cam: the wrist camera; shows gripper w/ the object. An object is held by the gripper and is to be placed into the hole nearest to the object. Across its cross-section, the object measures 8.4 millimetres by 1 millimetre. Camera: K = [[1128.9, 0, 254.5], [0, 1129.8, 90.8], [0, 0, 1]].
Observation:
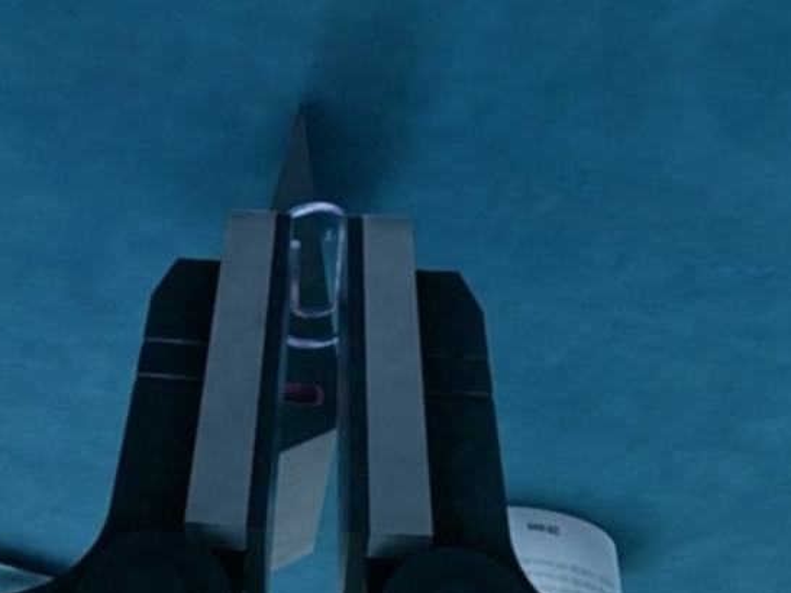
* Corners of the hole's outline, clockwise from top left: (243, 380), (318, 387), (318, 404), (242, 397)
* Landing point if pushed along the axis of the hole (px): (306, 389)
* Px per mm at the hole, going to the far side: 7.1

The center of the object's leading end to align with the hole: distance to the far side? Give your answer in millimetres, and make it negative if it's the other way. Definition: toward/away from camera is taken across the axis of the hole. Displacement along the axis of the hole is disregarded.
-0.9

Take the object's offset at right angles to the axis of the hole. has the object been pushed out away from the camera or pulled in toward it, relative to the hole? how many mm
pushed out away from the camera, 0.9 mm
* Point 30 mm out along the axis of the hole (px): (295, 261)

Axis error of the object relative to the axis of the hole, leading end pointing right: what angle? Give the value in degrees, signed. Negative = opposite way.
3

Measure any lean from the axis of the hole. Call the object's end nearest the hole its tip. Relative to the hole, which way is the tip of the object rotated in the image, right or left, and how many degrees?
Right, 3 degrees
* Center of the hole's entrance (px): (280, 392)
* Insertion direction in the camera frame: [-0.04, 0.68, 0.73]
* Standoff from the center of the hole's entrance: 11.1 mm

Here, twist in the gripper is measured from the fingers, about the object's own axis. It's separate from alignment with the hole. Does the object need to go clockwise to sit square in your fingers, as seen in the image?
Yes

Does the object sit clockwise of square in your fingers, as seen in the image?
No

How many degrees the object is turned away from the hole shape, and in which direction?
9° counterclockwise

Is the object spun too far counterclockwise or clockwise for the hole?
Counterclockwise
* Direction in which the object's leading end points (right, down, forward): [0.01, 0.68, 0.73]
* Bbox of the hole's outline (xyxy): [242, 380, 318, 404]
